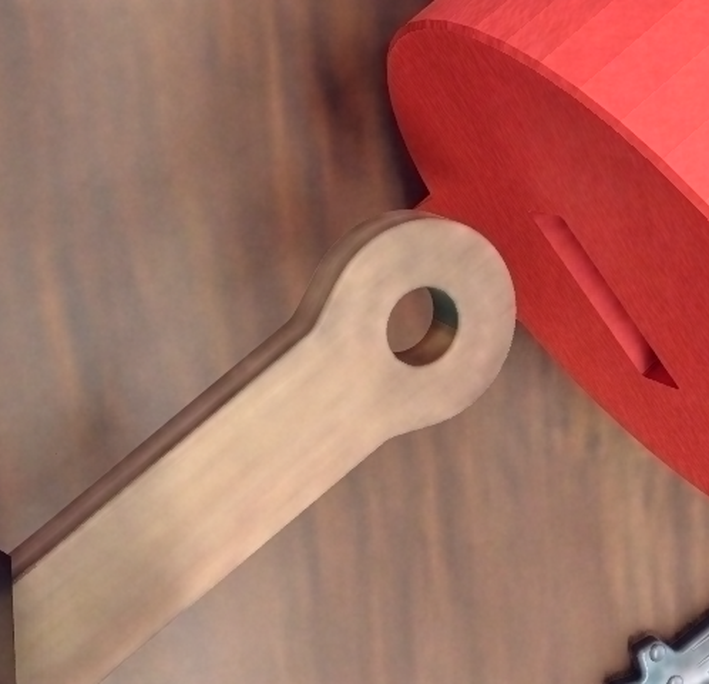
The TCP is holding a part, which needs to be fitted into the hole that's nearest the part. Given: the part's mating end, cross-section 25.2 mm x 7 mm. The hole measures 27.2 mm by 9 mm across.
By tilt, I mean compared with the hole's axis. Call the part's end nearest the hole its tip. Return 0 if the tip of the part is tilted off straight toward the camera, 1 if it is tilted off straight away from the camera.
1
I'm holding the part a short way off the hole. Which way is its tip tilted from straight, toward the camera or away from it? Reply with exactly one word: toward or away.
away
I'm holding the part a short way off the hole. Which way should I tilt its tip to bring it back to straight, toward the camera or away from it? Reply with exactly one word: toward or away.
toward
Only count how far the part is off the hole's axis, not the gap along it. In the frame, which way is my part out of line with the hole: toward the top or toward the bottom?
top
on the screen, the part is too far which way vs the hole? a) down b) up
b
